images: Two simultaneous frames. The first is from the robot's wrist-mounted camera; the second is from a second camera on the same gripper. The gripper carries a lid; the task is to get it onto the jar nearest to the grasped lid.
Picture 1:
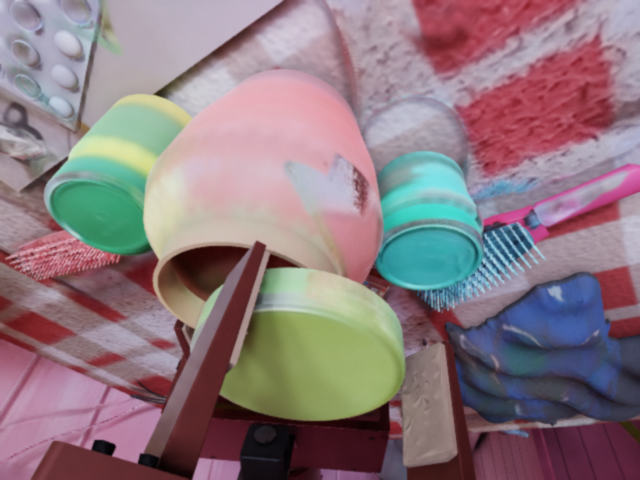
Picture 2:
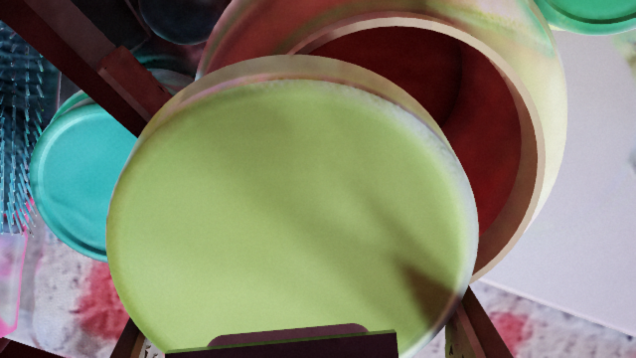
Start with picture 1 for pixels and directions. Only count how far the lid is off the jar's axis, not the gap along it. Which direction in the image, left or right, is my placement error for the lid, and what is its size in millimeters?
Right, 26.0 mm

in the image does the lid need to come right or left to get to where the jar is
left

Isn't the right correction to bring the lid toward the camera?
Yes

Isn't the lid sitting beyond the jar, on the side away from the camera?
Yes

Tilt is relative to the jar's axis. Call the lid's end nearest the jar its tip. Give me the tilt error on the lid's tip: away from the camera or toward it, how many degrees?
Away from the camera, 7°
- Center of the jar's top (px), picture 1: [245, 303]
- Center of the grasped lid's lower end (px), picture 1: [301, 338]
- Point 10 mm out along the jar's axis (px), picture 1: [240, 324]
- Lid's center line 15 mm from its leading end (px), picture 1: [296, 370]
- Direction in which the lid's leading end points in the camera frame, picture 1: [0.08, -0.65, 0.76]
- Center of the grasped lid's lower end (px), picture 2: [293, 222]
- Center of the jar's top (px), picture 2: [391, 174]
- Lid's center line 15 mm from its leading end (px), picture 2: [294, 255]
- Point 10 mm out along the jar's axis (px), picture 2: [395, 188]
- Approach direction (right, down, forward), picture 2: [0.01, -0.35, 0.94]
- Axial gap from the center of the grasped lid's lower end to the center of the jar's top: 0.0100 m
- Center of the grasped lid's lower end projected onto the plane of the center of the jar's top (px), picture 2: [295, 206]
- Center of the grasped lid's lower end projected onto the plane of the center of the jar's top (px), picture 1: [303, 318]

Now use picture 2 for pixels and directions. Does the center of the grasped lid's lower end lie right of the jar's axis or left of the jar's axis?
Left

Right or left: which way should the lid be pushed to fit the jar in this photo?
It should be pushed to the right.
